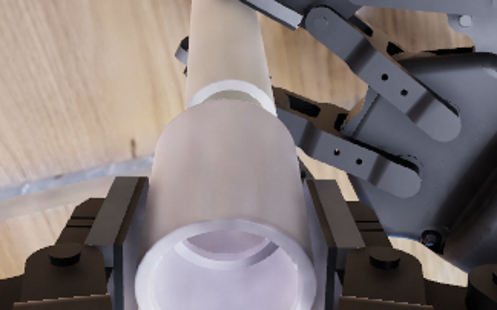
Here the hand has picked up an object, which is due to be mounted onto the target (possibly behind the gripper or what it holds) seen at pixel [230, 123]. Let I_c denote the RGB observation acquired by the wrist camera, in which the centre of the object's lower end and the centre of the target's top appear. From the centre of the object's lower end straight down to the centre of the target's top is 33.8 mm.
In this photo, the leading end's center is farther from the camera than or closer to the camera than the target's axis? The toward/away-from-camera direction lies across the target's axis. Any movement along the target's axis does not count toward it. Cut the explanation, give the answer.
Closer
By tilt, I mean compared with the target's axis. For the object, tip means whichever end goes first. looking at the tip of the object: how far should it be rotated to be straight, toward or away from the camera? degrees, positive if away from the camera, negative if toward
+3°
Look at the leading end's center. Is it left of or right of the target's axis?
Left
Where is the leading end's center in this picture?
(225, 160)
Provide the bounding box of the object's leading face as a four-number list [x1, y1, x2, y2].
[154, 98, 296, 216]
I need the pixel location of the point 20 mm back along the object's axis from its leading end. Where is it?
(225, 211)
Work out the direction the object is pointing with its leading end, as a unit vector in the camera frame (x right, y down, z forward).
[-0.03, -0.48, 0.87]
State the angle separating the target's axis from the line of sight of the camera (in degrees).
28
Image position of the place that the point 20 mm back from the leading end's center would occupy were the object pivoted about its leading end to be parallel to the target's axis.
(227, 208)
